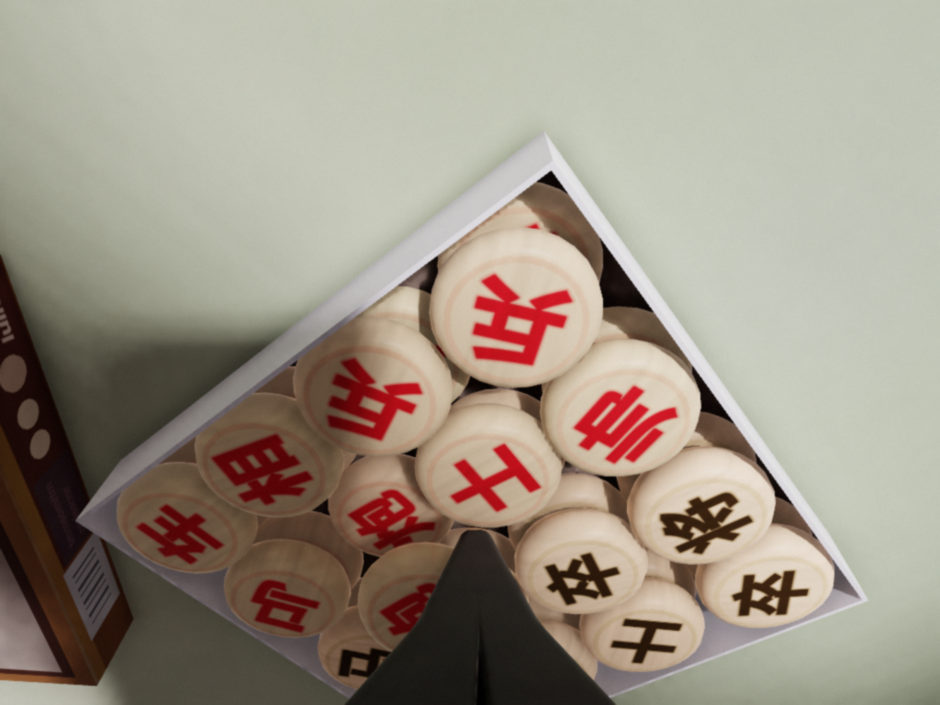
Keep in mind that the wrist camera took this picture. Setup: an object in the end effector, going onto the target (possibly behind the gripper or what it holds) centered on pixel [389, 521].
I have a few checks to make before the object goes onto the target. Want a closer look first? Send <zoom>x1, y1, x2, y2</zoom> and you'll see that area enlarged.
<zoom>270, 355, 620, 705</zoom>
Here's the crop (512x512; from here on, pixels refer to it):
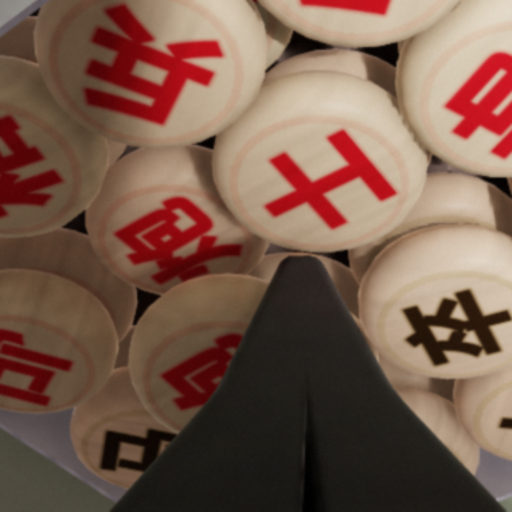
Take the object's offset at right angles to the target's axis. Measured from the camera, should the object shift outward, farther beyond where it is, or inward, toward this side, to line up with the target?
Inward
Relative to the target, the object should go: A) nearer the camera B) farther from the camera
A
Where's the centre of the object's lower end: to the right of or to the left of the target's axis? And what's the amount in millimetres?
9.7 mm right
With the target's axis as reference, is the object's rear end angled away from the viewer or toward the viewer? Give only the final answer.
toward
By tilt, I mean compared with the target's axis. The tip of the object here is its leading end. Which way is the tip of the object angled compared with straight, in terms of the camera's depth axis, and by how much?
Away from the camera, 6.9°
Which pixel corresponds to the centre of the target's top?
(175, 243)
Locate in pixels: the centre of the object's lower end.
(231, 338)
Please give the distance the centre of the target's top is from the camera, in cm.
13.5 cm
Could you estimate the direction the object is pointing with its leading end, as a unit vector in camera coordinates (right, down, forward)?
[0.02, -0.42, 0.91]
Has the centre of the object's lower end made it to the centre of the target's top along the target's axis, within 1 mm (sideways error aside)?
no
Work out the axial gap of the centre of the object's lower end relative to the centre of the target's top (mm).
8.7
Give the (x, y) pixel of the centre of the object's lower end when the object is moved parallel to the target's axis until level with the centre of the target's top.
(237, 288)
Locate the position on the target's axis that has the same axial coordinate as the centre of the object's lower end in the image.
(166, 292)
